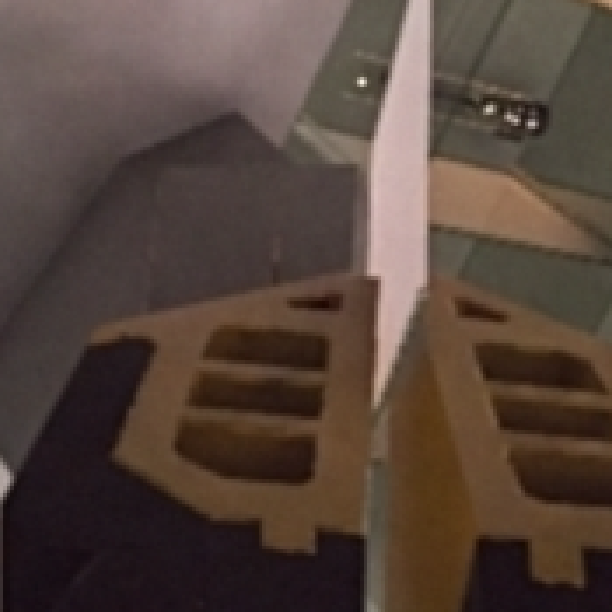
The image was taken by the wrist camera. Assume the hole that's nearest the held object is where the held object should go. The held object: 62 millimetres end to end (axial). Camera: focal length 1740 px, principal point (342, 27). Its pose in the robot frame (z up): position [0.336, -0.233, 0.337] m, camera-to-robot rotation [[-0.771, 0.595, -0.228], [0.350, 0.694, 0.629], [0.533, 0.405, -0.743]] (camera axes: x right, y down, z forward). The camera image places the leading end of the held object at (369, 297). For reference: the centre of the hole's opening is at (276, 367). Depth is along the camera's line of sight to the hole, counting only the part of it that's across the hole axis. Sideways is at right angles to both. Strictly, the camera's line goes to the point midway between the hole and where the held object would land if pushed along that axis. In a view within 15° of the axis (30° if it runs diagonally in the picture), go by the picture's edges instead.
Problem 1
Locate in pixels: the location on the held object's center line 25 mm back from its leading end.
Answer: (390, 227)
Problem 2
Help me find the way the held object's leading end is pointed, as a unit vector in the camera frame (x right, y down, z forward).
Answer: [-0.08, 0.45, 0.89]
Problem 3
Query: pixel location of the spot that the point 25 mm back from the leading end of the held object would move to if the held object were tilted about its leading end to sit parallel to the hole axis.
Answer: (343, 216)
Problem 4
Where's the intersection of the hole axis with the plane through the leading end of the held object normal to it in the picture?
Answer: (237, 288)
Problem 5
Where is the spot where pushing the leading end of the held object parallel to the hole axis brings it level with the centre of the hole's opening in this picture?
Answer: (395, 376)
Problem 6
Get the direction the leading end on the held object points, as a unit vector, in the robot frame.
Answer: [0.13, 0.85, -0.52]
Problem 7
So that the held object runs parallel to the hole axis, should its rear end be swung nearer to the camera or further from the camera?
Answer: Further
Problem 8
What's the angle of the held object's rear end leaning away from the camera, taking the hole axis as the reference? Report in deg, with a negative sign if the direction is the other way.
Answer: -7
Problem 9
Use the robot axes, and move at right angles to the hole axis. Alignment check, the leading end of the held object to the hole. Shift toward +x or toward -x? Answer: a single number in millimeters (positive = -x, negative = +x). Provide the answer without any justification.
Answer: -11.7
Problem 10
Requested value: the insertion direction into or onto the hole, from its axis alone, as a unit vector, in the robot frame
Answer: [0.00, 0.93, -0.37]
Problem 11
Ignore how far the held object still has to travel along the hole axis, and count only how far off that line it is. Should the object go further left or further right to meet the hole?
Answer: left
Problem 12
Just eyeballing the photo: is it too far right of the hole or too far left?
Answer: It's too far right.
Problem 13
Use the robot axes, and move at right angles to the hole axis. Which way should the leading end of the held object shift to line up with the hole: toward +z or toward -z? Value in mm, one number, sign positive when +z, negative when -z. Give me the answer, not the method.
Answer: -11.4
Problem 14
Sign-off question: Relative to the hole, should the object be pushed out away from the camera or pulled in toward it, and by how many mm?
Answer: Out away from the camera, 8.1 mm
